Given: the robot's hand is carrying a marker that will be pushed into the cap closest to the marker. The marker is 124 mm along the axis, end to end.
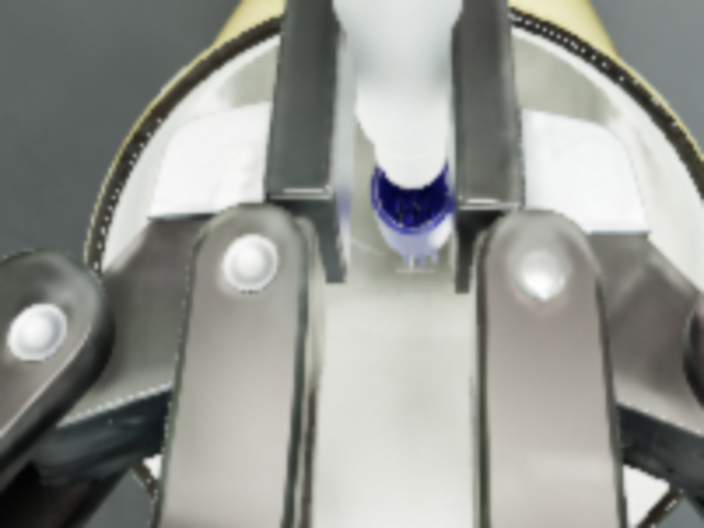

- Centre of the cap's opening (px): (412, 188)
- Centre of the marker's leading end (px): (411, 151)
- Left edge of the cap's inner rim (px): (376, 189)
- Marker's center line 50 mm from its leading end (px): (403, 59)
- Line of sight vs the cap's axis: 12.3°
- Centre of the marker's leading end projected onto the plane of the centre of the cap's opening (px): (413, 177)
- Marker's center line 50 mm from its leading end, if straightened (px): (401, 54)
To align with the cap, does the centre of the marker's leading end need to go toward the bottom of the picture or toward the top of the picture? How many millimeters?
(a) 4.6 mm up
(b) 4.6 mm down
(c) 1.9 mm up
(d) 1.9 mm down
d
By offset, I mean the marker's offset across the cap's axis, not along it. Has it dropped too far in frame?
No
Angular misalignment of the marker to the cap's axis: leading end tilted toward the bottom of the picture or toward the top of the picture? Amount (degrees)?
Up, 0.8°
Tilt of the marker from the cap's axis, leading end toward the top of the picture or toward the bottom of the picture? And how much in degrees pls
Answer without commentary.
Up, 0.8°
